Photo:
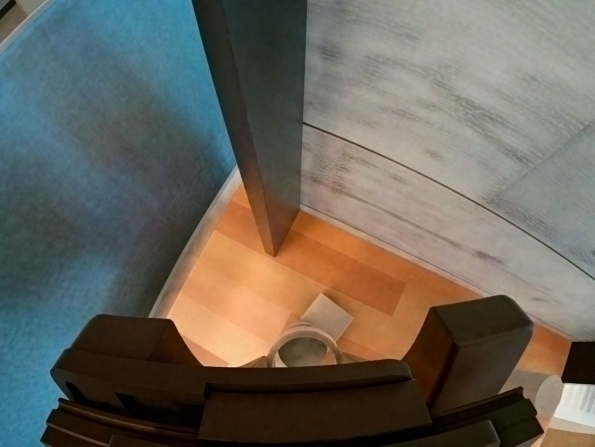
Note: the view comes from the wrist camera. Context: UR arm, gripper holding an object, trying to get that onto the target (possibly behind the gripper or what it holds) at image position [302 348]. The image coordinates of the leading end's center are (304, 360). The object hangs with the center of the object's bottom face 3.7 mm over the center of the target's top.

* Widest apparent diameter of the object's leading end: 71 px
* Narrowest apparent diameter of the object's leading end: 66 px
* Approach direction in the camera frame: [0.01, 0.29, 0.96]
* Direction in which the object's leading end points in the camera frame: [0.01, 0.20, 0.98]
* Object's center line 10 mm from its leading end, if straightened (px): (304, 363)
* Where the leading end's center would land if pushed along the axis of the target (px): (304, 359)

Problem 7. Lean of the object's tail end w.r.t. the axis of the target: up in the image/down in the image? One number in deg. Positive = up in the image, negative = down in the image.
-6

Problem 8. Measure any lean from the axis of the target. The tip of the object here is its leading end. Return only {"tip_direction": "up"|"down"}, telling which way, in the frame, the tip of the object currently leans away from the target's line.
{"tip_direction": "up"}

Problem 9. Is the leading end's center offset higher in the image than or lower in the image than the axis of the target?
Lower
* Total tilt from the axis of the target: 6°
